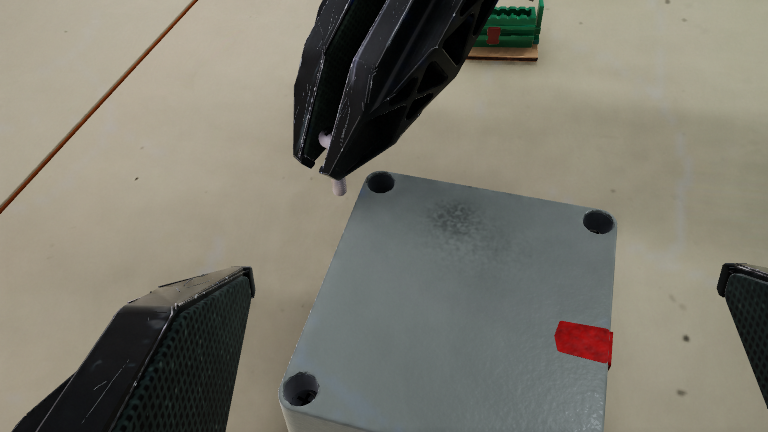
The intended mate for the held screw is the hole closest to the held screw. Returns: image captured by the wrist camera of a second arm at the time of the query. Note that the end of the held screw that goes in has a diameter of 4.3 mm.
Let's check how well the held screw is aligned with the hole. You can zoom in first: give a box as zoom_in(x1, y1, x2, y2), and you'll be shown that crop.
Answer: zoom_in(260, 70, 430, 240)
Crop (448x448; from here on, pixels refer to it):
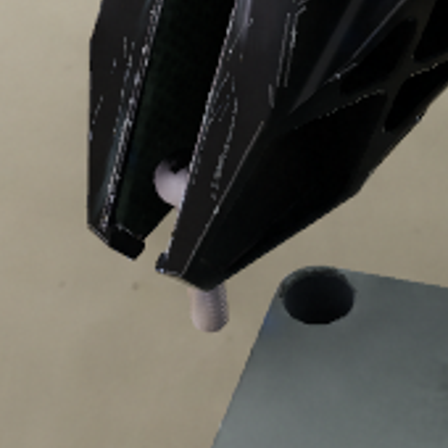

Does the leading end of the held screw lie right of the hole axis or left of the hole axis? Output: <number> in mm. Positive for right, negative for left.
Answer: -12.4

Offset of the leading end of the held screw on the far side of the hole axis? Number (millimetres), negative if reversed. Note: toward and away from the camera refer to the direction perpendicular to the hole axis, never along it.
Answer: -2.6

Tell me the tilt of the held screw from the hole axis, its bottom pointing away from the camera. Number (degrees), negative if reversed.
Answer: -1

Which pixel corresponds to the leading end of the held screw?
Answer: [211, 322]

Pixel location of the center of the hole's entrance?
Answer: [318, 296]

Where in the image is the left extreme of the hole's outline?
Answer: [282, 300]

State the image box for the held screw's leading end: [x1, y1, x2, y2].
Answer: [192, 308, 229, 336]

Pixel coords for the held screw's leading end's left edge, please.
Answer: [192, 324]

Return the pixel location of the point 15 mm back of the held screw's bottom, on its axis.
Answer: [197, 225]

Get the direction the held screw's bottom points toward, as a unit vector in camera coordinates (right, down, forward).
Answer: [0.04, 0.65, 0.76]

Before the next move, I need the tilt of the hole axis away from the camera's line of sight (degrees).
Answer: 43

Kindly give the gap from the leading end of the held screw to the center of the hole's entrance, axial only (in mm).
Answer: 0.5

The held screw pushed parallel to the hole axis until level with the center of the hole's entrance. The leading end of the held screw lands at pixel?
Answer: [211, 325]

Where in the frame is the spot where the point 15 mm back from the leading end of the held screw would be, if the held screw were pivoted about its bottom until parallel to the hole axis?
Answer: [197, 227]
